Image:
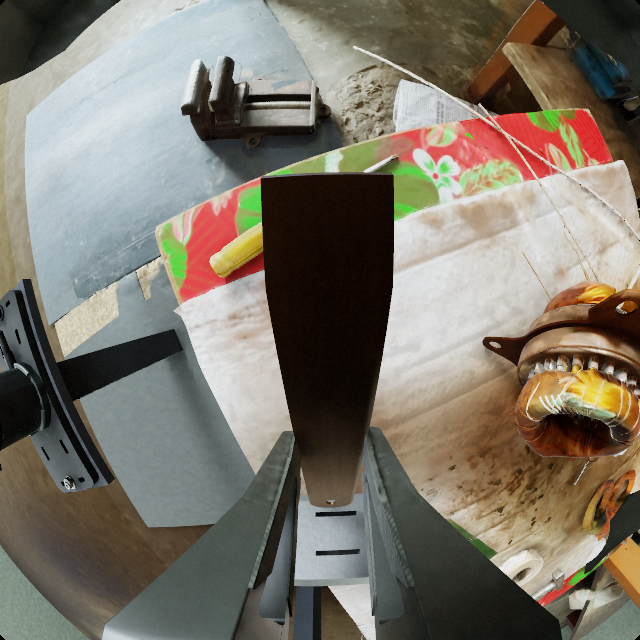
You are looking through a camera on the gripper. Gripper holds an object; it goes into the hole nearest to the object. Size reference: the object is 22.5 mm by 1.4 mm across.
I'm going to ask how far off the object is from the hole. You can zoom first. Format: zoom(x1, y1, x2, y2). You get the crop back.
zoom(250, 380, 390, 520)
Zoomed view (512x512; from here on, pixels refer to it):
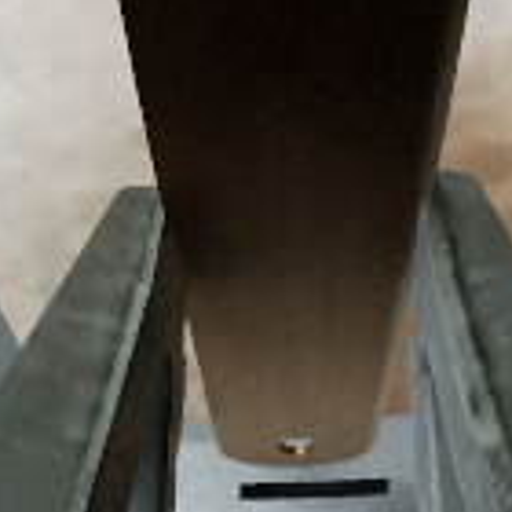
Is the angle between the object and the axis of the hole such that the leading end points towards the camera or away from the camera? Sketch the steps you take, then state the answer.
If it were straight, the object would be seen about 22° from end-on
It's seen about 14° from end-on
Its tail end leans 22 - 14 = 8° towards the camera, so its leading end points away from the camera
=> Away
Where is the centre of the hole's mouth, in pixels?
(315, 489)
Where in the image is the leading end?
(297, 463)
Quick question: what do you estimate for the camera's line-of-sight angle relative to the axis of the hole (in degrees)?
20 deg
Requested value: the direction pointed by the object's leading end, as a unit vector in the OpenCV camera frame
[0.03, 0.75, 0.66]
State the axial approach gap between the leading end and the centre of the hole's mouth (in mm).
10.7 mm
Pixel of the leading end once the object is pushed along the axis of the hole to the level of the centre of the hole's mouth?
(296, 486)
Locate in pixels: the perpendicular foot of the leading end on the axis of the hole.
(316, 466)
